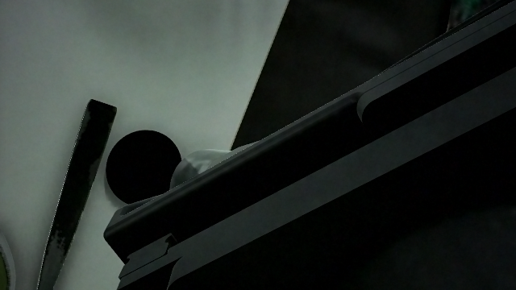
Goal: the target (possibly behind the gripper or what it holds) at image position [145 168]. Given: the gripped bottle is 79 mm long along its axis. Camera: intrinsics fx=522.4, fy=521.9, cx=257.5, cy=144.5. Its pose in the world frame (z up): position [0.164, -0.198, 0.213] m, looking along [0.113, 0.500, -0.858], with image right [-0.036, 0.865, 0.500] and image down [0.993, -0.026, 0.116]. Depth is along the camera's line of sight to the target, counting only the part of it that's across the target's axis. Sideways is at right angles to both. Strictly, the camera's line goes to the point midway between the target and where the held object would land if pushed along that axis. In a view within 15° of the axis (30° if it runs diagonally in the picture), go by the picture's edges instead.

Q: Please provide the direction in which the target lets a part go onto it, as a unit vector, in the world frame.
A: [0.00, 0.00, -1.00]
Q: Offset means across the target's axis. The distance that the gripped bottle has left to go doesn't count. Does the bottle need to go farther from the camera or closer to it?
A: Closer to the camera, by 20 mm.
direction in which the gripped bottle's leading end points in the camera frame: [-0.48, -0.03, 0.88]
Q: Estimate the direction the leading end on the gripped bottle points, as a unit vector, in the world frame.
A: [0.09, 0.02, -1.00]
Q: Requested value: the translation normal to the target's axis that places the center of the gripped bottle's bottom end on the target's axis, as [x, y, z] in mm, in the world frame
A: [-5.8, -19.2, 0.0]
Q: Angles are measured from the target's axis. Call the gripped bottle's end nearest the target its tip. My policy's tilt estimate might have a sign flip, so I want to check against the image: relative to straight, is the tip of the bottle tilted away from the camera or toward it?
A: The tip is tilted away from the camera.
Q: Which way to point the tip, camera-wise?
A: Toward the camera.
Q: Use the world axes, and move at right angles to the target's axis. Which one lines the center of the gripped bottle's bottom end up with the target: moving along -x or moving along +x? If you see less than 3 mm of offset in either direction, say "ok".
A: -x
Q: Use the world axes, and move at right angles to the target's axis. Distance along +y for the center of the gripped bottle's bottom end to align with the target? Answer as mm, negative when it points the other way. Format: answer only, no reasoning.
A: -19
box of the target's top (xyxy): [106, 130, 182, 206]
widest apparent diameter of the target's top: 79 px
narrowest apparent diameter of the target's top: 73 px
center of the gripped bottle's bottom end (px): (207, 188)
